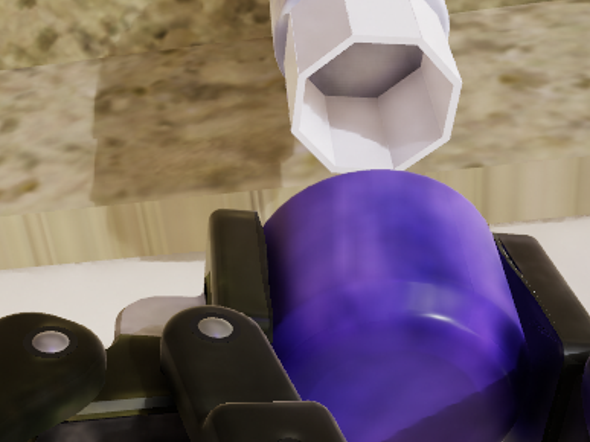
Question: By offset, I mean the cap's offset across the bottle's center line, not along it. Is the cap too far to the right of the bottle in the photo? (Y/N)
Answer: N

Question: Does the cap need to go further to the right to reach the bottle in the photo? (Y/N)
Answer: Y

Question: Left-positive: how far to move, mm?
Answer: -6.3 mm
